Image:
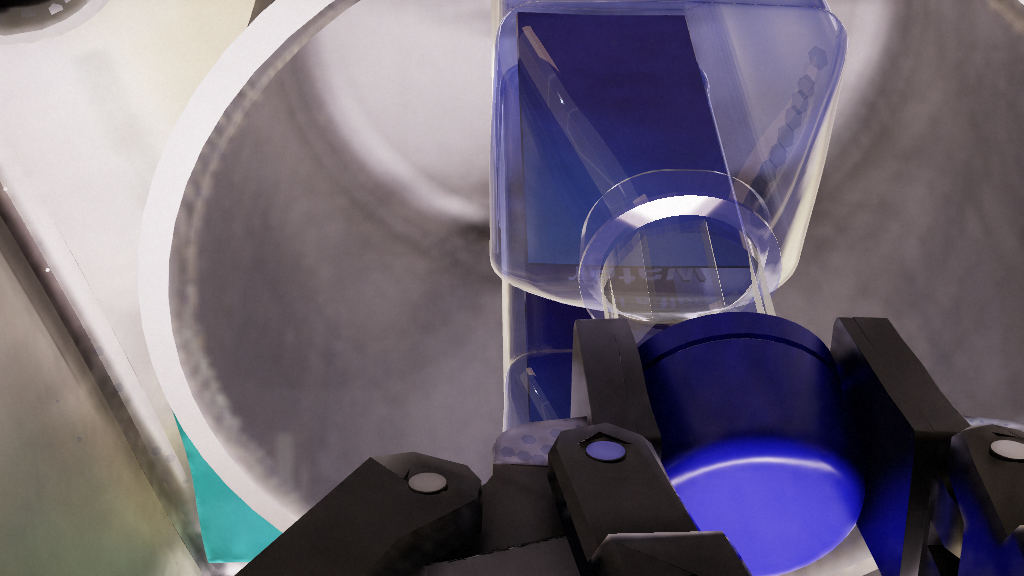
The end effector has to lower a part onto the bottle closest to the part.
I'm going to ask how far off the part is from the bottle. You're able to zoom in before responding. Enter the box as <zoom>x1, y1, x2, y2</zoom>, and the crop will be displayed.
<zoom>510, 176, 910, 576</zoom>
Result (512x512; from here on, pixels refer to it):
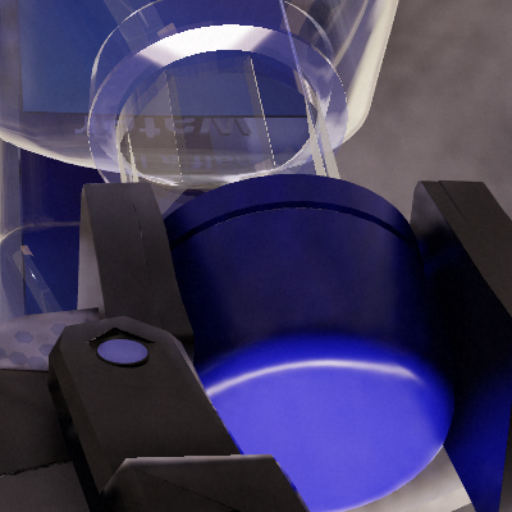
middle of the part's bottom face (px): (274, 276)
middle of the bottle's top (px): (240, 249)
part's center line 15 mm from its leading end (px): (294, 384)
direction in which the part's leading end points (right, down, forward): [-0.01, -0.68, 0.73]
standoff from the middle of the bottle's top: 5.2 mm
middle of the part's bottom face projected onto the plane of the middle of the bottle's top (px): (267, 243)
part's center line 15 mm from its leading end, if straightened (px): (296, 380)
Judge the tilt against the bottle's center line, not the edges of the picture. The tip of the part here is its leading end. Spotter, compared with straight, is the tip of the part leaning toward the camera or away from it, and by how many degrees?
Toward the camera, 2°
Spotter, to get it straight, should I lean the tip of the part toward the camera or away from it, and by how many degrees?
Away from the camera, 2°
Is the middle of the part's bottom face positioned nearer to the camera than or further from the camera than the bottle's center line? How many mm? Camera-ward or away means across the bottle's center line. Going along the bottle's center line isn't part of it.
0.0 mm
